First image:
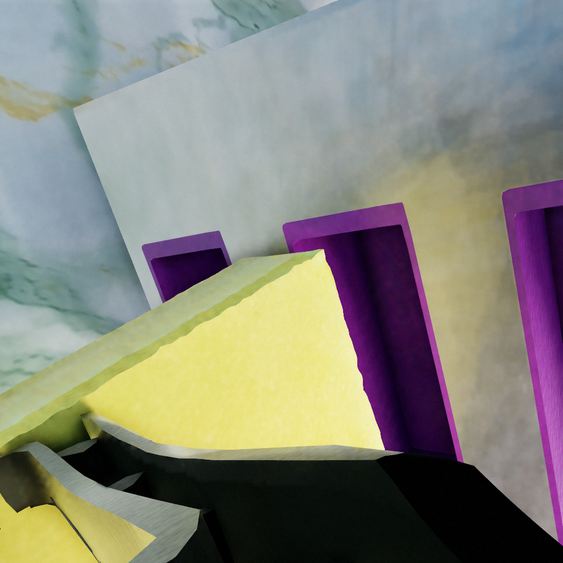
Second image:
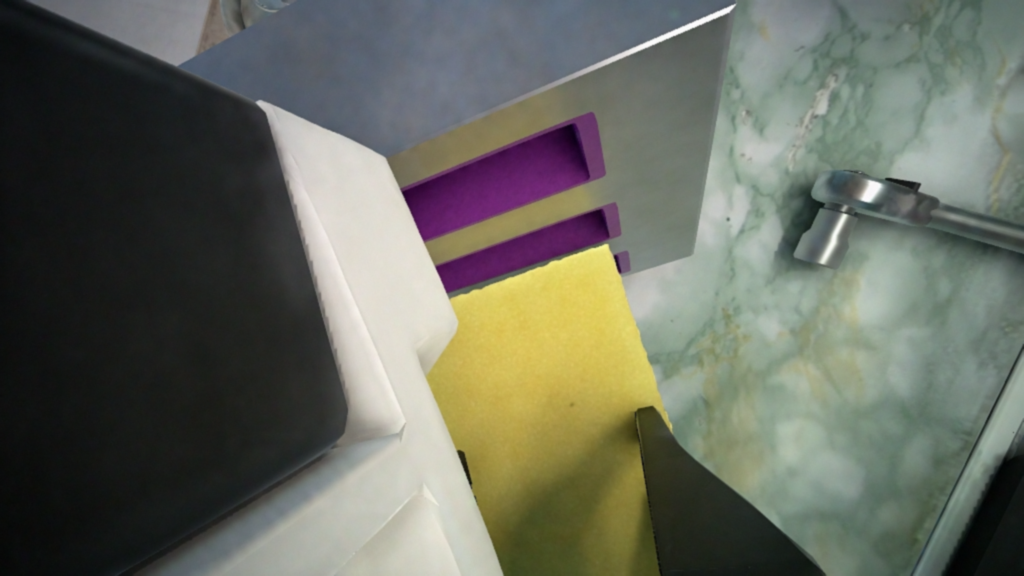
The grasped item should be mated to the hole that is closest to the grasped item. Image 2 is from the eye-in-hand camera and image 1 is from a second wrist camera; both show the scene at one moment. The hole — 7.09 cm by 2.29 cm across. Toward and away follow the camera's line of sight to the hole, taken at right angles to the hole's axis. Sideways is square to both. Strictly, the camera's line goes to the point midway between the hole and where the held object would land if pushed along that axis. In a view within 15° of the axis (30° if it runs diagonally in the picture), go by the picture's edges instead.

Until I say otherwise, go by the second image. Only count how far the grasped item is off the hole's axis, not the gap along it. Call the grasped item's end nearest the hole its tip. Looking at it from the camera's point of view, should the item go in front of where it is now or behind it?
front
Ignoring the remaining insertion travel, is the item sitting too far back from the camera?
Yes.
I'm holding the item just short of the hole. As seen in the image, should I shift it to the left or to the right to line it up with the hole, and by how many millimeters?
To the left, 2.2 mm
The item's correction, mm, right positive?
-2.2 mm
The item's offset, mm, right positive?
2.2 mm
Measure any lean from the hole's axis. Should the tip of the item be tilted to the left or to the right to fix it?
The tip should be tilted to the right.
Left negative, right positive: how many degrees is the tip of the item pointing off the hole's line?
-3°
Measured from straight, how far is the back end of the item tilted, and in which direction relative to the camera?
11°, away from the camera
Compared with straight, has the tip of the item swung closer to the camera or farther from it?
closer
